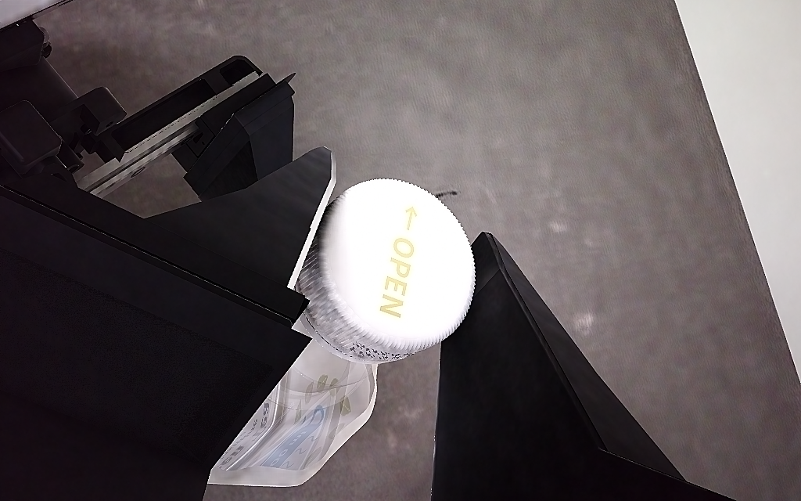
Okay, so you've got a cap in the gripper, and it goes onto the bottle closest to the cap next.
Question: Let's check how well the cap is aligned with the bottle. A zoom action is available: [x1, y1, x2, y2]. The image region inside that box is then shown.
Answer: [180, 130, 550, 500]
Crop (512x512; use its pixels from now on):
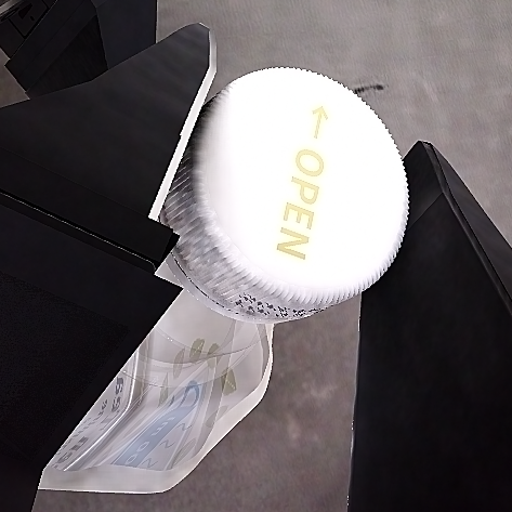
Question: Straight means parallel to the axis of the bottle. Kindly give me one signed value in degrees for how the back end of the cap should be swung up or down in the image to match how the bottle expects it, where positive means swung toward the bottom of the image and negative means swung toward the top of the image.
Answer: +3°
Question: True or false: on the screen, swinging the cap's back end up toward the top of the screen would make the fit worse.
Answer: True
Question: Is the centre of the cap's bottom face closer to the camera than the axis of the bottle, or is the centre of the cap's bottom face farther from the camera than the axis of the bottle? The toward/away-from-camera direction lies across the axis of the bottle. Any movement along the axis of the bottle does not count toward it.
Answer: Farther
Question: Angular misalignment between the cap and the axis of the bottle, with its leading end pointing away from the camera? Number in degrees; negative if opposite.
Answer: 0
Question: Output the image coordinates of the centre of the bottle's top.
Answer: (214, 262)
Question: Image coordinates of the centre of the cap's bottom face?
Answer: (256, 212)
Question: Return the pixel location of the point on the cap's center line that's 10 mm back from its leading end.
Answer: (290, 191)
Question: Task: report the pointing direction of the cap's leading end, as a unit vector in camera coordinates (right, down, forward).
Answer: [-0.46, 0.30, 0.84]
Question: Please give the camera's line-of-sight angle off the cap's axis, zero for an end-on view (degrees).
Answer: 29
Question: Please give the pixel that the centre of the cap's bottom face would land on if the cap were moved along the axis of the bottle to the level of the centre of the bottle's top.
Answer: (238, 220)
